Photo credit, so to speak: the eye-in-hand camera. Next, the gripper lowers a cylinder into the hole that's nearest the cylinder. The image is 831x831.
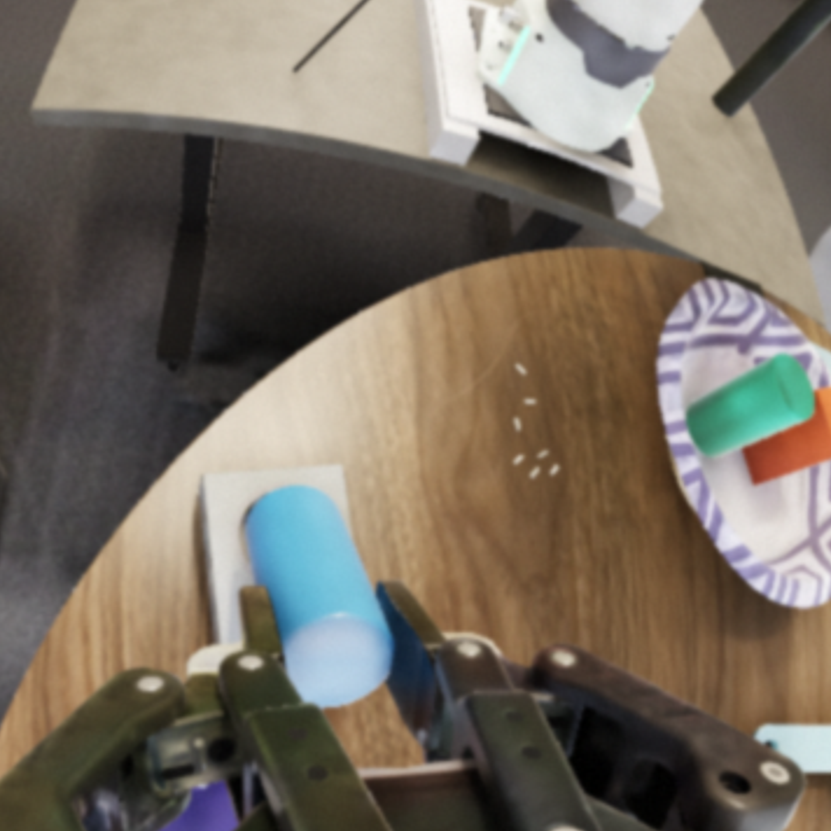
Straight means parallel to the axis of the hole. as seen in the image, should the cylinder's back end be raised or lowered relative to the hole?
it should be raised.

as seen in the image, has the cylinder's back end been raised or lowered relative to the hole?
it's been lowered.
